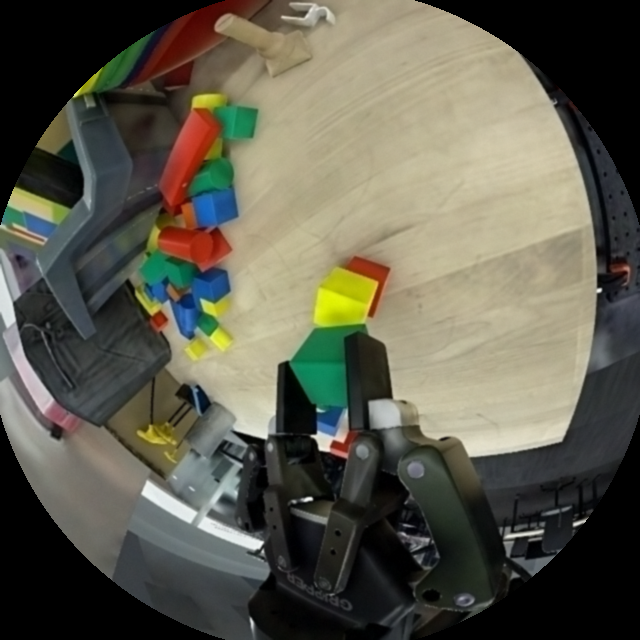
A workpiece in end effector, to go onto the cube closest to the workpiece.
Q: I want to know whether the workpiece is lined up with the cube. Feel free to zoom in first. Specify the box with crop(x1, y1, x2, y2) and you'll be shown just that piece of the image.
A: crop(260, 260, 430, 430)
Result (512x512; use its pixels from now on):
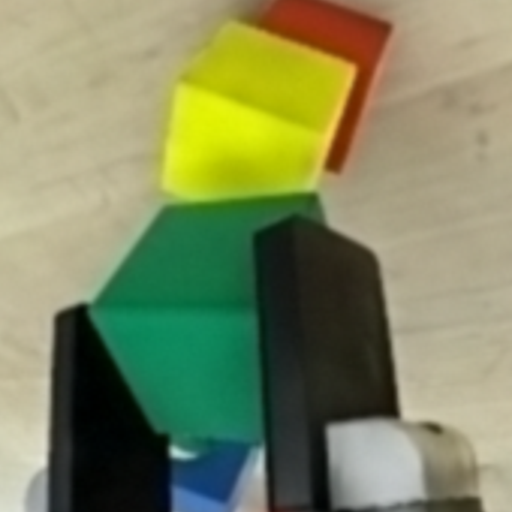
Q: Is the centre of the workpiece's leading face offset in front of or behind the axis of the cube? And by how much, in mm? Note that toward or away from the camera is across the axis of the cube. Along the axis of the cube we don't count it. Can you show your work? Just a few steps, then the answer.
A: Leading end at (261, 263), cube at (234, 165)
Gap along the axis ≈ 17.8 mm
Pushed straight on, it lands at (290, 203)
Its miss has a component of 6.5 px away from the viewer
Scale that way ≈ 3.79 px/mm
Offset = 6.5 / 3.79 = 1.7 mm
Final answer: 1.7 mm behind
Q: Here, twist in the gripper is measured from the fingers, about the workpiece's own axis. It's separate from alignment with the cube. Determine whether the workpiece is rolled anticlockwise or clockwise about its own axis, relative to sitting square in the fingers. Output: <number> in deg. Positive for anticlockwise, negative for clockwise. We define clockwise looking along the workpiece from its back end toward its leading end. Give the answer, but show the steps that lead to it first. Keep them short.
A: Across its leading end, its midline runs from (190, 266) to (339, 259)
Square in the fingers, that would run from (202, 285) to (328, 236)
So it's rolled about 19° clockwise
Final answer: -19
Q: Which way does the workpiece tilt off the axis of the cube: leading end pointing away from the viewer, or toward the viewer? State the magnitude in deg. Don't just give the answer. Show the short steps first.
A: Leading end at (261, 263)
20 mm back along its center line: (222, 340)
If it were straight, that would be at (219, 345)
The difference has a component of 5.0 px toward the viewer
At about 3.61 px/mm, that's 5.0 / 3.61 = 1.4 mm
Its back end leans asin(1.4 / 20) = 4° that way, so its leading end points away from the viewer
Final answer: 4° away
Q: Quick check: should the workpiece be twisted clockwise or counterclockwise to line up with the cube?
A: clockwise
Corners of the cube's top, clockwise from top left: (174, 79), (326, 136), (288, 243), (157, 189)
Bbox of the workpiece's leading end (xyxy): [163, 188, 356, 322]
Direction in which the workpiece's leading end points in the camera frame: [0.39, -0.53, 0.75]
